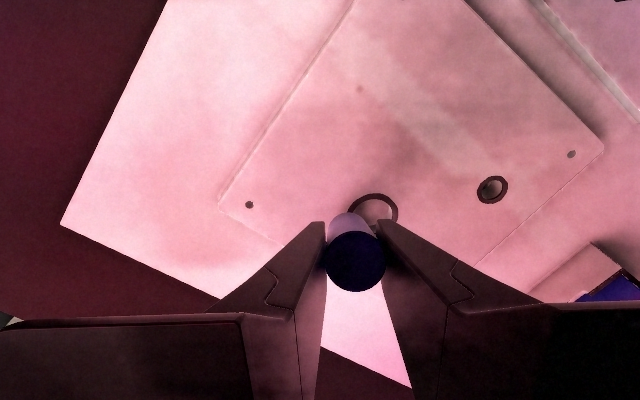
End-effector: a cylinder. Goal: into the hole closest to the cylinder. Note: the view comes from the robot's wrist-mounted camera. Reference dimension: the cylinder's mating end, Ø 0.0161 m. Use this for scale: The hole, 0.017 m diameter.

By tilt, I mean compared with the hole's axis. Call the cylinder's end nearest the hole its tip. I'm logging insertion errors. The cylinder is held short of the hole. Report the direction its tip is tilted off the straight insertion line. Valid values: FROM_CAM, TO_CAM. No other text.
FROM_CAM
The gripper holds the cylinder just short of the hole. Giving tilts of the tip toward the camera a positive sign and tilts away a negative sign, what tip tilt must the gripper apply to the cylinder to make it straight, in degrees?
+25°
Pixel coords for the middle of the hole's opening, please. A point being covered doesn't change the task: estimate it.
(372, 217)
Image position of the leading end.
(347, 232)
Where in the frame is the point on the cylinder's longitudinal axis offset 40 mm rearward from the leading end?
(353, 253)
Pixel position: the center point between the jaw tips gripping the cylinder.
(345, 236)
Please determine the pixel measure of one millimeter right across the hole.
2.4
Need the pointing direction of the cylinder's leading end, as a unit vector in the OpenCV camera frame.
[0.04, -0.06, 1.00]
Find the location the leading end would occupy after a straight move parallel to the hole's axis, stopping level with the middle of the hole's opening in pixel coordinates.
(345, 222)
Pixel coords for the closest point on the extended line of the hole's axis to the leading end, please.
(375, 227)
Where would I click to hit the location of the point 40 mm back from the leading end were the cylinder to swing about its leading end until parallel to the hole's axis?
(365, 306)
